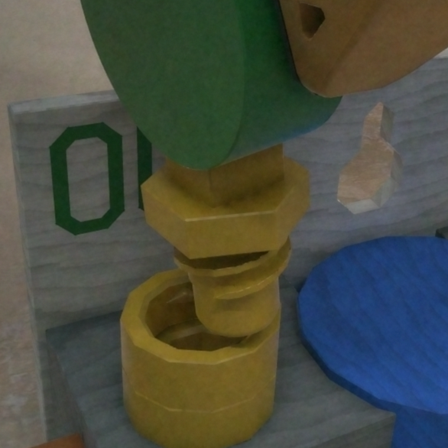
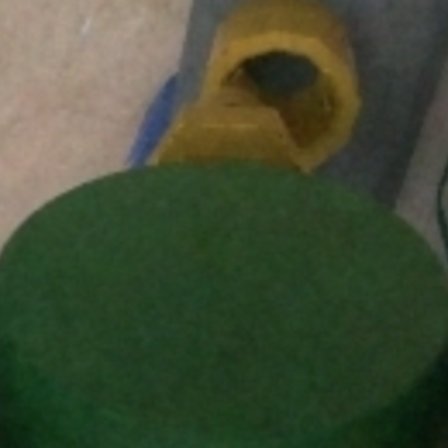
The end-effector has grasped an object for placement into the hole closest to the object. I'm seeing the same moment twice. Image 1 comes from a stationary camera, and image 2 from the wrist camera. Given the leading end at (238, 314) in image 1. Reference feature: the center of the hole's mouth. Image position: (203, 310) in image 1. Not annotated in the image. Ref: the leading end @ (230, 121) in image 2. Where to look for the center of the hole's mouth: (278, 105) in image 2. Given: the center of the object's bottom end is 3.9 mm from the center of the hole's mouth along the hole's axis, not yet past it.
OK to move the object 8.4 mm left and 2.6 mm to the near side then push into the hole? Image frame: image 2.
No. That move goes the wrong way. Tilt the object's tail end 3° left and 5° to the far side, pivoting on its leading end. Move the object 8.4 mm right and 2.6 mm to the near side. Then push it straight in.
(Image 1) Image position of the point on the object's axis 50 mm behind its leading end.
(215, 58)
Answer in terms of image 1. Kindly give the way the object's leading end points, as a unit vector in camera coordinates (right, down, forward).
[-0.02, 0.86, 0.52]
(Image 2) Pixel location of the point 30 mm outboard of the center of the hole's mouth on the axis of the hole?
(272, 195)
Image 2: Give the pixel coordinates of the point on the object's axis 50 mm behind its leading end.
(221, 284)
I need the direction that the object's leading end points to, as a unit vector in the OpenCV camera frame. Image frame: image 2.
[0.05, -0.29, 0.95]
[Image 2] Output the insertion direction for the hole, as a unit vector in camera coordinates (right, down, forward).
[0.11, -0.37, 0.92]
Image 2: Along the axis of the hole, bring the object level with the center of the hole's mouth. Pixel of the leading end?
(231, 112)
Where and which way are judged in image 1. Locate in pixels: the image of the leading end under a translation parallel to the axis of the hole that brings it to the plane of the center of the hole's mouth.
(238, 330)
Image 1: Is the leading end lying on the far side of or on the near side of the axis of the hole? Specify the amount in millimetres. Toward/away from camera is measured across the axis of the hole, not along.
near side, 6.0 mm
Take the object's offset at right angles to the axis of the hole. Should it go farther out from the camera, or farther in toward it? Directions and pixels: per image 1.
Farther out from the camera, 6.0 mm.
